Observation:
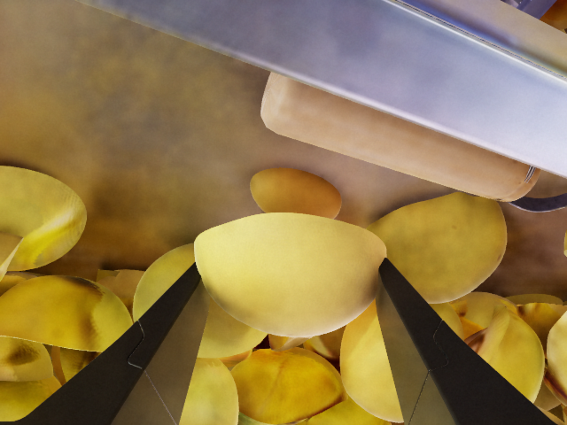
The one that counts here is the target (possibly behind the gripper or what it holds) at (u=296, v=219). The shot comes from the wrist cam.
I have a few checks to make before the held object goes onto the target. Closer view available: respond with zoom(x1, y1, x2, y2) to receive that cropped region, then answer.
zoom(140, 70, 470, 400)
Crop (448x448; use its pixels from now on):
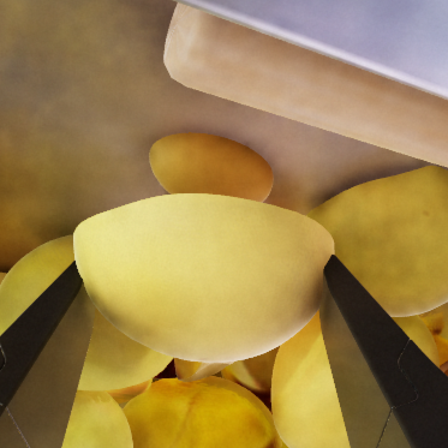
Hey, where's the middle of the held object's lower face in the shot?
(206, 247)
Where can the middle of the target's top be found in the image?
(211, 202)
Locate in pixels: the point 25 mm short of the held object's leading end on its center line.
(208, 342)
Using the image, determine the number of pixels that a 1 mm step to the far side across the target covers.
1.9
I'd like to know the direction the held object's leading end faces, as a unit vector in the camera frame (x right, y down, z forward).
[-0.01, -0.89, 0.45]
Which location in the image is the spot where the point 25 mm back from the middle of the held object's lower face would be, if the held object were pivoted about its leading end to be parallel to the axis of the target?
(207, 337)
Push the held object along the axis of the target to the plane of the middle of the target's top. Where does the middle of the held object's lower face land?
(205, 186)
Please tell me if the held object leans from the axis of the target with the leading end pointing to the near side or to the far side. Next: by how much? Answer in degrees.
Near side, 9°
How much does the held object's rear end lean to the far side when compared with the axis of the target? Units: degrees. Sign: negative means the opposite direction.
9
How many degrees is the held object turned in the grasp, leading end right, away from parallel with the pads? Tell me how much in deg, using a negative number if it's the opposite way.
-2
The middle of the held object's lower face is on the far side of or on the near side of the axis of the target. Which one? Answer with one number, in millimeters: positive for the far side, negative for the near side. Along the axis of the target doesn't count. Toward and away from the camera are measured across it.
-8.1
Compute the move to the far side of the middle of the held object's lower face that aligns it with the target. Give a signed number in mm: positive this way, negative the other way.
8.1
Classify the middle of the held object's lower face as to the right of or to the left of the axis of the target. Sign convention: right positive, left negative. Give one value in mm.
-1.7
